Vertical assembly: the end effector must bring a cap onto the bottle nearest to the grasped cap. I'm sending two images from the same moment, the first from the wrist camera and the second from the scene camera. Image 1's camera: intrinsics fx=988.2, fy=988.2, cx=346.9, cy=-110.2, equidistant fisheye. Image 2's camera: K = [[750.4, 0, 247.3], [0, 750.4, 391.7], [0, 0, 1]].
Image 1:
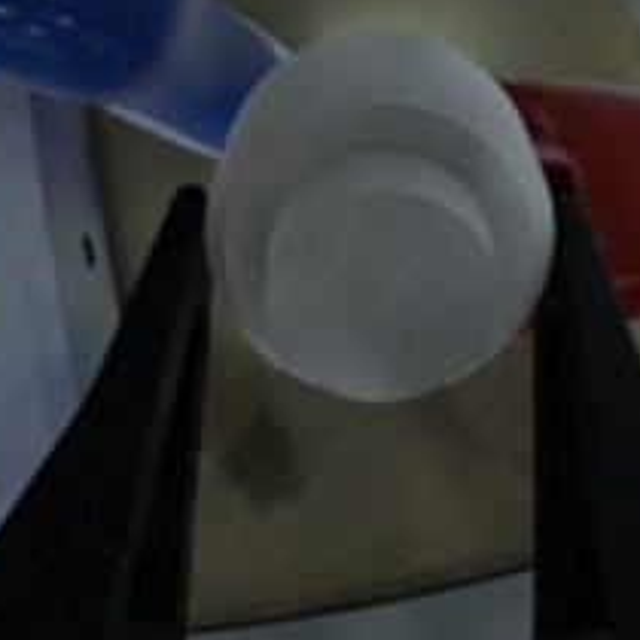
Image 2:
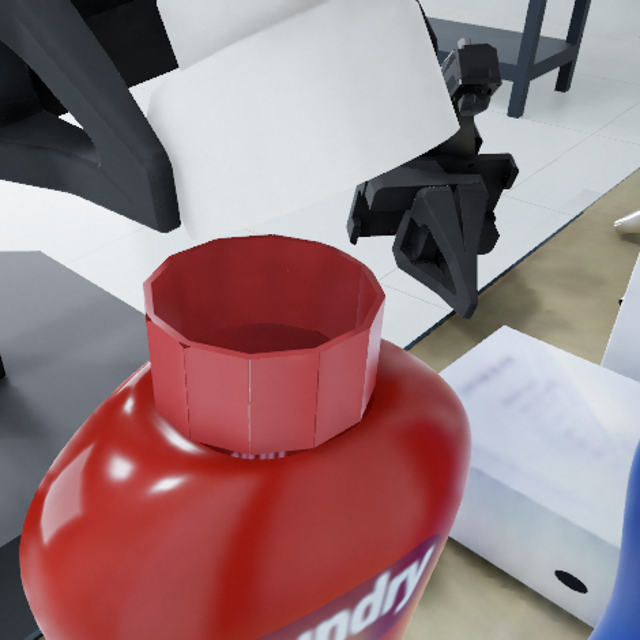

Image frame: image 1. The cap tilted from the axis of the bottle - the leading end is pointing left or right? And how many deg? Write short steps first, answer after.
Leading end at [377, 191]
30 mm back along its center line: [379, 288]
If it were straight, that would be at [333, 170]
The difference has a component of 40.0 px right
At about 8.73 px/mm, that's 40.0 / 8.73 = 4.6 mm
Its back end leans asin(4.6 / 30) = 9° that way, so its leading end points left
Answer: Left, 9°

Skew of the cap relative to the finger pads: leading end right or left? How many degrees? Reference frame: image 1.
0°

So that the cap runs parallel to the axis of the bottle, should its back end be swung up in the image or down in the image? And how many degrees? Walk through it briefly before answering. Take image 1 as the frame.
Leading end at [377, 191]
30 mm back along its center line: [379, 288]
If it were straight, that would be at [333, 170]
The difference has a component of 117.3 px down in the image
At about 8.7 px/mm, that's 117.3 / 8.7 = 13.5 mm
Its back end leans asin(13.5 / 30) = 27° that way, so its leading end points up in the image
Answer: Up, 27°
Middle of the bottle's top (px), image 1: [461, 198]
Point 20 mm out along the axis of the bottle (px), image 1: [449, 188]
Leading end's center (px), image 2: [317, 183]
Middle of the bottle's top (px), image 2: [262, 288]
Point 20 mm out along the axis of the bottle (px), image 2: [261, 174]
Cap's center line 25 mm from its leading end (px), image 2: [259, 23]
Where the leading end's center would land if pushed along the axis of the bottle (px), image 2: [313, 272]
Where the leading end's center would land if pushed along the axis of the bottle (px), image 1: [395, 198]
